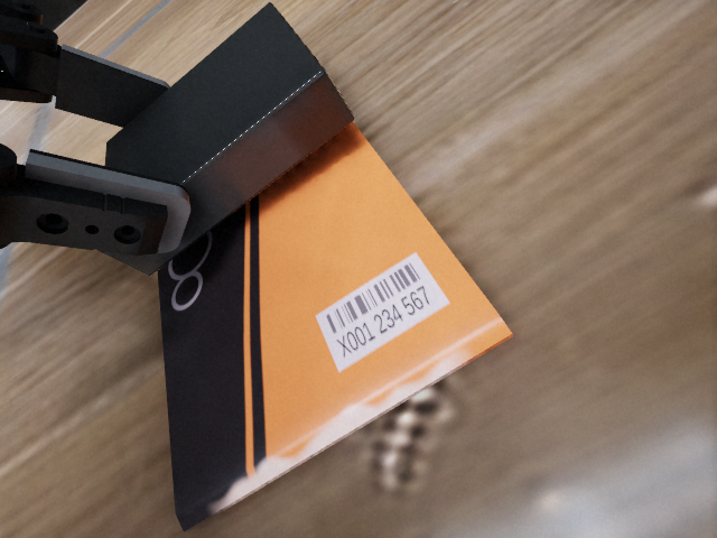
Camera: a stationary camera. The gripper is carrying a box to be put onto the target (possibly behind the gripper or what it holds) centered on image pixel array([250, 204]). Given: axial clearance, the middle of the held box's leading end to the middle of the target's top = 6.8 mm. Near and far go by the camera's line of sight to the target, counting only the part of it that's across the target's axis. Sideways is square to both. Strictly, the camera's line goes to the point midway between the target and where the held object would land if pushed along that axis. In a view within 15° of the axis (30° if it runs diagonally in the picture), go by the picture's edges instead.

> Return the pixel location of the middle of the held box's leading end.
(231,150)

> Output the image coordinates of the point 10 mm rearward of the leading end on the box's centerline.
(211,131)

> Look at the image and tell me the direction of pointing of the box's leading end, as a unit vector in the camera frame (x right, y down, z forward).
[0.46, 0.45, 0.77]

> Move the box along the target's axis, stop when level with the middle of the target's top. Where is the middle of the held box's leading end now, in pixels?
(243,162)

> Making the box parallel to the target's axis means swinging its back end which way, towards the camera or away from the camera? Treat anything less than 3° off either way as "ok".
ok

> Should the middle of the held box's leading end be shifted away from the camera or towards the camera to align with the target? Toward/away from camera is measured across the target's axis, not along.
towards

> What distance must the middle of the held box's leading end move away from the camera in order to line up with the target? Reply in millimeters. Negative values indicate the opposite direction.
-23.6

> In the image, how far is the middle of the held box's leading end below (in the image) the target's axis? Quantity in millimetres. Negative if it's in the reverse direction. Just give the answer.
-9.5

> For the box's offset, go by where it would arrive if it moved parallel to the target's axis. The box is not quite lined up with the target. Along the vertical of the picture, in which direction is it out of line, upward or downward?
Upward

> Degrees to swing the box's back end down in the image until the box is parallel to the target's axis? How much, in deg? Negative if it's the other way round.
-1

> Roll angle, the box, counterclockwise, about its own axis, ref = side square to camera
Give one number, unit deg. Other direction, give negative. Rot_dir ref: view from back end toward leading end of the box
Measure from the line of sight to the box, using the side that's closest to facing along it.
-15
